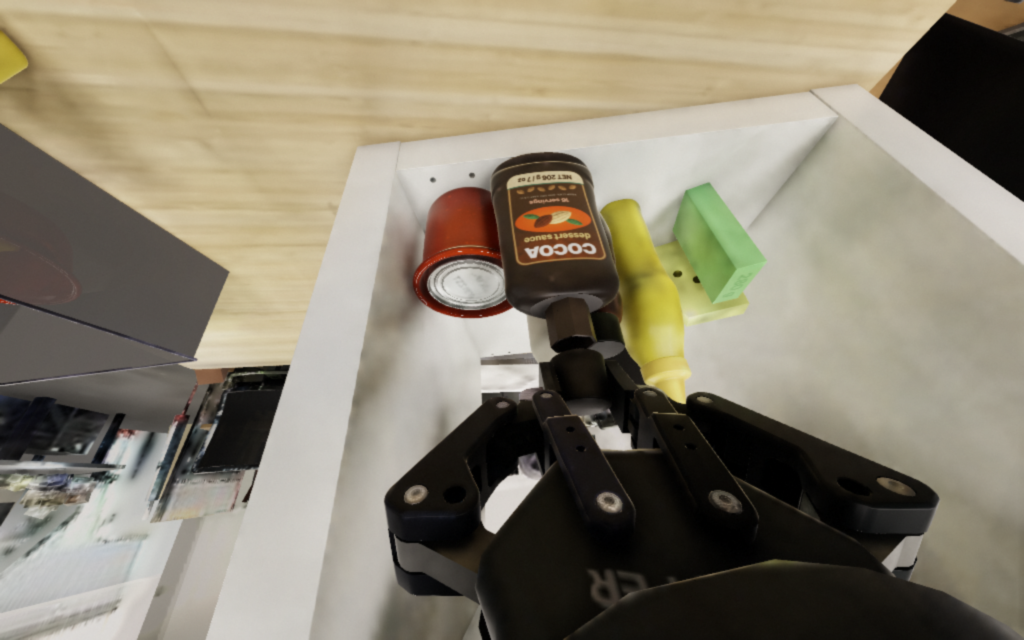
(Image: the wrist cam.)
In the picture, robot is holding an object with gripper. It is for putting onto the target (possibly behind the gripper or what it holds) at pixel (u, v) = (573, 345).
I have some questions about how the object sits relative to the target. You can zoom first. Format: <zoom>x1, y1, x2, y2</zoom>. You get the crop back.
<zoom>510, 300, 630, 420</zoom>
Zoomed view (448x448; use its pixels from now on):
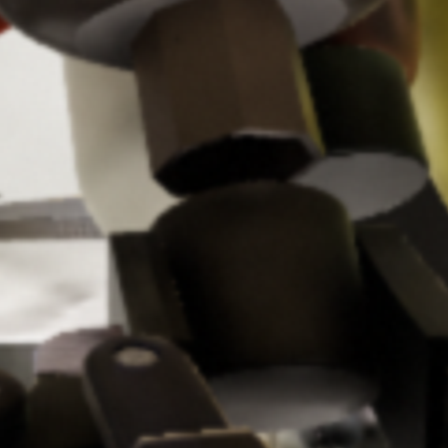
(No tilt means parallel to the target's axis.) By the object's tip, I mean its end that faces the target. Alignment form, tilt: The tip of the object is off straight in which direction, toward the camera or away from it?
The tip is off straight by 6.7° away from the camera.
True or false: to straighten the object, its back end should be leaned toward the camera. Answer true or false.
false
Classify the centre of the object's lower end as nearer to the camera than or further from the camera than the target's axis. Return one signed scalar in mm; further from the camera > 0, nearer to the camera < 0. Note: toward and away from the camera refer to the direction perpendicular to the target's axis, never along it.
9.6
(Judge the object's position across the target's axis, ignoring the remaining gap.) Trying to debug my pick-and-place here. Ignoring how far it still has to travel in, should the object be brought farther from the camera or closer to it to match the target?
Closer
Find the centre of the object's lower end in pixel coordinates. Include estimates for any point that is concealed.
(246, 229)
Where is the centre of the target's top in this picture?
(237, 168)
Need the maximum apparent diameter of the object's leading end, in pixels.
204
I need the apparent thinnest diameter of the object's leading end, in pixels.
91
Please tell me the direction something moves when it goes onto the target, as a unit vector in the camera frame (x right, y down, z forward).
[-0.08, -0.87, 0.49]
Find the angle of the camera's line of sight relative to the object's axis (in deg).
63.5
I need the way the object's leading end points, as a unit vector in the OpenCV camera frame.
[-0.01, -0.82, 0.58]
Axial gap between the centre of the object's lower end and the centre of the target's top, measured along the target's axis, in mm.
6.1 mm
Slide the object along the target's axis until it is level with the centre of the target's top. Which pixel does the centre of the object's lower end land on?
(239, 192)
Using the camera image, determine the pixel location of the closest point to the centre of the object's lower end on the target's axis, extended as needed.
(245, 206)
